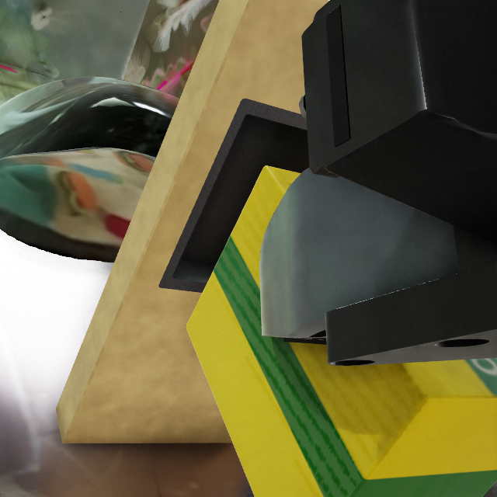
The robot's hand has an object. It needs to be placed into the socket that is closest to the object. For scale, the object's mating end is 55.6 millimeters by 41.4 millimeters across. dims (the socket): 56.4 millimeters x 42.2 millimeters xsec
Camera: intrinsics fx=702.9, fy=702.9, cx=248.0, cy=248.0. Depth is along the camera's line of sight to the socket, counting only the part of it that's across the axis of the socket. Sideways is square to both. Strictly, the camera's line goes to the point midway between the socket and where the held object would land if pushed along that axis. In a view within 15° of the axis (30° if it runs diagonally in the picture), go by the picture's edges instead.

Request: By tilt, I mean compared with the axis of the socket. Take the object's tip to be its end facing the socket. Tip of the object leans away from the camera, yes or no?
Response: No
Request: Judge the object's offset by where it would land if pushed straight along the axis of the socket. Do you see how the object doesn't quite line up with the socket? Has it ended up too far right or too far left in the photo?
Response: It's ended up too far left.
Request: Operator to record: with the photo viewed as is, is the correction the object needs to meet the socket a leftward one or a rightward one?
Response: Rightward
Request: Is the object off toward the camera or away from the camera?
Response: away from the camera
